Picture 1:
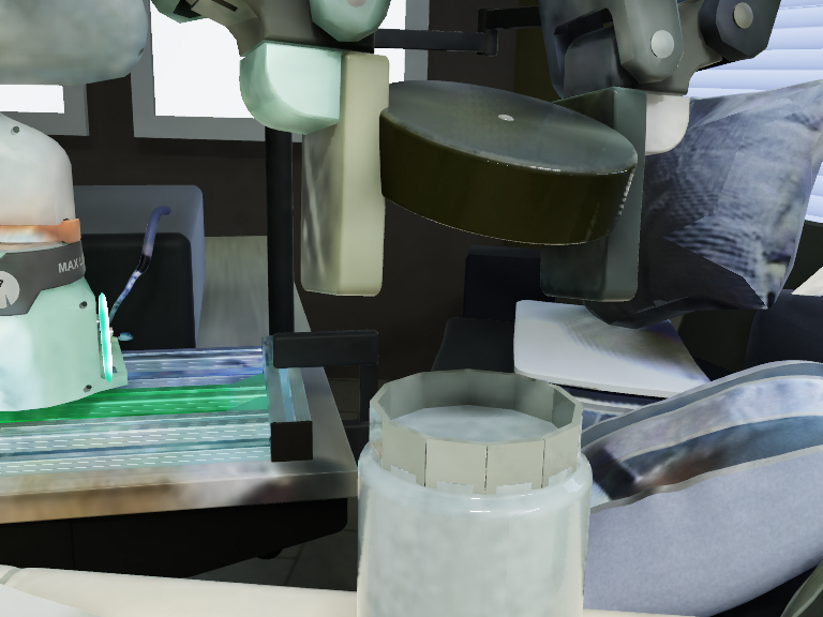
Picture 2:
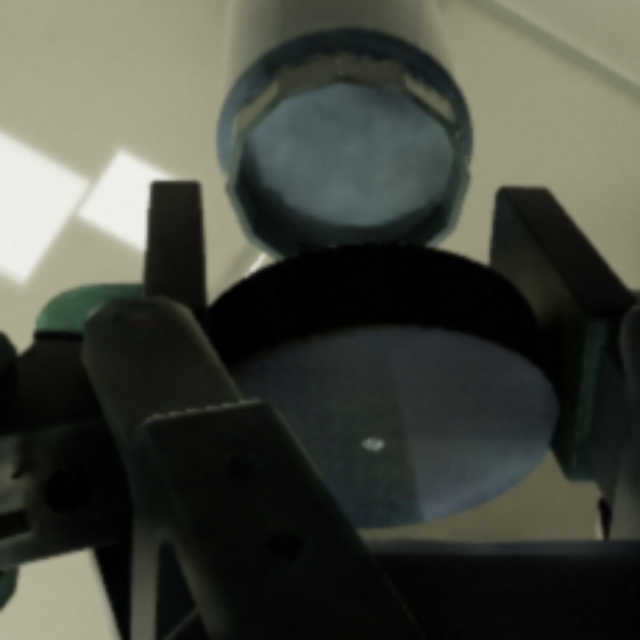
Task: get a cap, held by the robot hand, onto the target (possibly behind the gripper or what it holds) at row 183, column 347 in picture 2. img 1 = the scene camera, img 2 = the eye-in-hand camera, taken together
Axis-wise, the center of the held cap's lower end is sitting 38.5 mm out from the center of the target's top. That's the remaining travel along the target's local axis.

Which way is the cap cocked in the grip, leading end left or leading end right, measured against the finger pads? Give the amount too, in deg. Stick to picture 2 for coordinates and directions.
0 degrees
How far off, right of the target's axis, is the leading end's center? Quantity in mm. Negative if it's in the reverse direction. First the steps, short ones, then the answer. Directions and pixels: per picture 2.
Leading end at (362, 352), target at (347, 183)
Gap along the axis ≈ 38.5 mm
Pushed straight on, it lands at (346, 188)
Its miss has a component of 1.1 px left
Scale that way ≈ 6.39 px/mm
Offset = 1.1 / 6.39 = 0.2 mm
Answer: -0.2
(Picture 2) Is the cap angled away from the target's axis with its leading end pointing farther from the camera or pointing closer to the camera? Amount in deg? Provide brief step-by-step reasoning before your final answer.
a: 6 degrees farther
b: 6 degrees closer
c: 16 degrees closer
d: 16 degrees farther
If it were straight, the cap would be seen about 40° from end-on
It's seen about 56° from end-on
Its tail end leans 56 - 40 = 16° farther from the camera, so its leading end points closer to the camera
Answer: c
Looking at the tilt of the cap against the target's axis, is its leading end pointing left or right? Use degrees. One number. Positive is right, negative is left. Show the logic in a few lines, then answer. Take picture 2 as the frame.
Leading end at (362, 352)
10 mm back along its center line: (371, 424)
If it were straight, that would be at (367, 409)
The difference has a component of 2.5 px right
At about 8.38 px/mm, that's 2.5 / 8.38 = 0.3 mm
Its tail end leans asin(0.3 / 10) = 2° that way, so its leading end points left
Answer: -2
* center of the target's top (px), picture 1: (477, 403)
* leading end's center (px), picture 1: (488, 189)
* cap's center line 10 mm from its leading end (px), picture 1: (502, 132)
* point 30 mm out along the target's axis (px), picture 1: (484, 238)
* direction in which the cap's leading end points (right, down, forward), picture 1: [-0.19, 0.87, 0.45]
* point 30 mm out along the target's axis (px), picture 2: (359, 305)
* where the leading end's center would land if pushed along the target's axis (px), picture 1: (479, 404)
